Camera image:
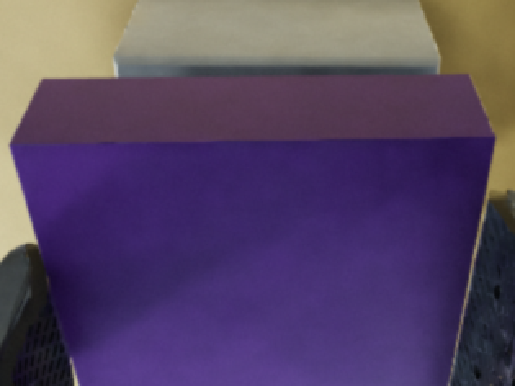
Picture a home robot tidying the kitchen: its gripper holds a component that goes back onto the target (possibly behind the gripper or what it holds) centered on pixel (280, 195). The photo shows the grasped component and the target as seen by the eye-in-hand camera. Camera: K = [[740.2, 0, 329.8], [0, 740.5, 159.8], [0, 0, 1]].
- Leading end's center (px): [265, 233]
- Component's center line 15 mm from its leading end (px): [264, 295]
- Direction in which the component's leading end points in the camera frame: [-0.06, -0.60, 0.80]
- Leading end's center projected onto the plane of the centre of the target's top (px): [267, 191]
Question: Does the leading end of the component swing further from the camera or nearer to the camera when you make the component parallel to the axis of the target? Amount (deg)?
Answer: Further, 3 deg
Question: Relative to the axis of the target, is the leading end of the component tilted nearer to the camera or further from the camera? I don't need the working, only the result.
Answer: Nearer
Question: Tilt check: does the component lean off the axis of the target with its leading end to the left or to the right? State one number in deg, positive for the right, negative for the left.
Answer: -1
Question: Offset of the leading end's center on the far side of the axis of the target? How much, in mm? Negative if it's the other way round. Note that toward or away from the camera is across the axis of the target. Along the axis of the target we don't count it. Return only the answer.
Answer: -1
